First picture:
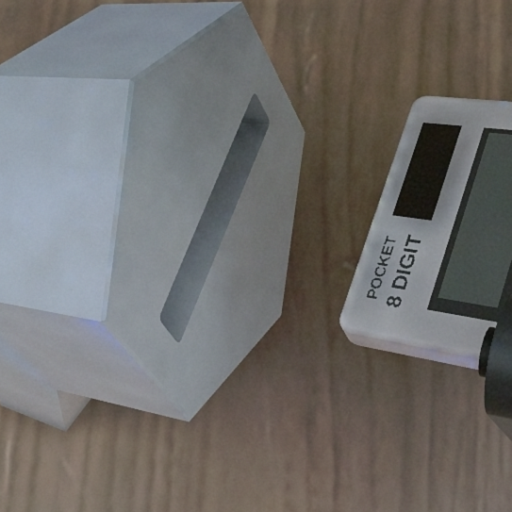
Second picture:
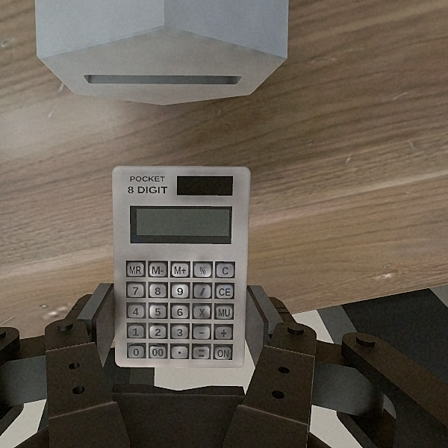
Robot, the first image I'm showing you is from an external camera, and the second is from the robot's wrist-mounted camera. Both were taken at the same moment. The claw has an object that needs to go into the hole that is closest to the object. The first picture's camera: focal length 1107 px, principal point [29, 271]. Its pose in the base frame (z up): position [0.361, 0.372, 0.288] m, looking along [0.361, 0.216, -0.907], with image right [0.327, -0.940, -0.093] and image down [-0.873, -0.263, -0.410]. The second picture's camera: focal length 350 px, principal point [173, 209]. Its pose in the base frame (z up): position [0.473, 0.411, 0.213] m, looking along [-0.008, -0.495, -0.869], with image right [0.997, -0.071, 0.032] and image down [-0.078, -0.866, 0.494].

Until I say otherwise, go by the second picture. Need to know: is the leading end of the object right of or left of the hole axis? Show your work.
Leading end at [181, 166], hole at [163, 79]
Gap along the axis ≈ 32.4 mm
Pushed straight in, it lands at [181, 83]
Its miss has a component of 17.9 px right
Scale that way ≈ 2.57 px/mm
Offset = 17.9 / 2.57 = 7.0 mm
Answer: Right

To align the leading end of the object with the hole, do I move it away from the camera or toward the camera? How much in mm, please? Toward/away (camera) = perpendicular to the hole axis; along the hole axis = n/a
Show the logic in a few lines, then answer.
The second picture: leading end at [181, 166], hole at [163, 79]
The first picture: leading end at [380, 215], hole at [217, 214]
Let g be the gap along the axis, d the offset away from the second picture's camera, and s the offset to the right in the second picture
s ≈ 7.0 mm
In the second picture it looks 32.7 mm out along the axis: 0.96 g + 0.27 d - 0.01 s = 32.7
In the first picture it looks -3.4 mm across the axis (down is positive): 0.48 d - 0.88 s = -3.4
Solving: g = 32.5 mm, d = 5.8 mm
Answer: Toward, 5.8 mm

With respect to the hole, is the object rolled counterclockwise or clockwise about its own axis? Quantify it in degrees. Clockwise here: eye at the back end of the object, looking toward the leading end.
Counterclockwise, 3 deg

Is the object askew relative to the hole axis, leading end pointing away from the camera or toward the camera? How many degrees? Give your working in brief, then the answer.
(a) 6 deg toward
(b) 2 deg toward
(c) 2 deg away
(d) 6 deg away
If it were straight, the object would be seen about 88° from end-on
It's seen about 90° from end-on
Its back end leans 90 - 88 = 2° away from the camera, so its leading end points toward the camera
Answer: b

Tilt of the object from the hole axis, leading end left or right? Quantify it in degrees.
0 deg
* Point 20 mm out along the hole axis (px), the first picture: [304, 224]
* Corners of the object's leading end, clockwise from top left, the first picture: [413, 94], [420, 115], [344, 342], [334, 325]
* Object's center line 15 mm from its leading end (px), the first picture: [455, 225]
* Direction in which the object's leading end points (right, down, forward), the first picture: [-0.80, -0.15, 0.58]
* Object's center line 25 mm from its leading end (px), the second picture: [180, 227]
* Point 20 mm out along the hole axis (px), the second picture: [163, 133]
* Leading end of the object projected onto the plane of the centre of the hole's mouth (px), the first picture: [237, 201]

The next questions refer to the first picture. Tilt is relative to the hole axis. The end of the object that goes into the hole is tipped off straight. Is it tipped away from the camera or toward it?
toward

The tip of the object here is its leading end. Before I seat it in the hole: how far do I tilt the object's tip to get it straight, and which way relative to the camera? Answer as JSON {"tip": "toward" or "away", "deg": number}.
{"tip": "away", "deg": 2}
